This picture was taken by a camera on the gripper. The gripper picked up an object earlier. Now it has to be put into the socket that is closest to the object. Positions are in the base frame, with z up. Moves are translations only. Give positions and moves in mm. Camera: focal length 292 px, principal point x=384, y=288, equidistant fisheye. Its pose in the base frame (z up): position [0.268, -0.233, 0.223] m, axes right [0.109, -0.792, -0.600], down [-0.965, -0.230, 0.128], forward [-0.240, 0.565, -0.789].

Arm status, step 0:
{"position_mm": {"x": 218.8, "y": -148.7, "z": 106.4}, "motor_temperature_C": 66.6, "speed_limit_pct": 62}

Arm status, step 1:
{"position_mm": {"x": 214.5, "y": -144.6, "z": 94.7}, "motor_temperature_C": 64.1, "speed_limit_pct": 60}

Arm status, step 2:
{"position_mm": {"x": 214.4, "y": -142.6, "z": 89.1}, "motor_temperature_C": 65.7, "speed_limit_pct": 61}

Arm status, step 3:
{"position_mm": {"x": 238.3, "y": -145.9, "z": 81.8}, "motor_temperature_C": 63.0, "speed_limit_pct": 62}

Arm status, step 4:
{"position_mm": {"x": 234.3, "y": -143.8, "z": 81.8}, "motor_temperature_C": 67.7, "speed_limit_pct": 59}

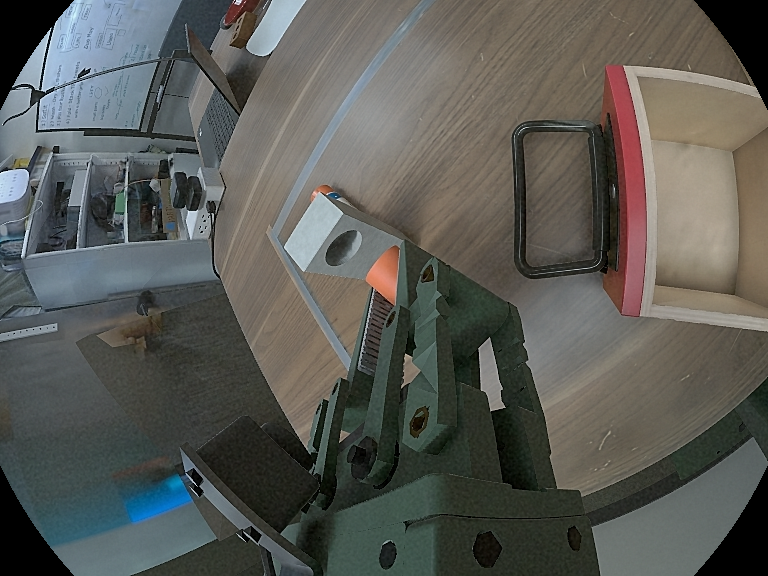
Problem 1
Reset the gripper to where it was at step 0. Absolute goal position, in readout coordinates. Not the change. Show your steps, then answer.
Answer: Now at {"x": 234.3, "y": -143.8, "z": 81.8}
Move by {"x": -15.5, "y": -4.9, "z": 24.6}
x: 234.3 - 15.5 = 218.8
y: -143.8 - 4.9 = -148.7
z: 81.8 + 24.6 = 106.4
Final answer: {"x": 218.8, "y": -148.7, "z": 106.4}
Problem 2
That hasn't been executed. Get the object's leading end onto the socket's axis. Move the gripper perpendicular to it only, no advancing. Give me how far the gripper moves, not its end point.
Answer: {"x": -7.4, "y": 3.9, "z": 4.4}
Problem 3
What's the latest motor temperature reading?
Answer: 67.7 C
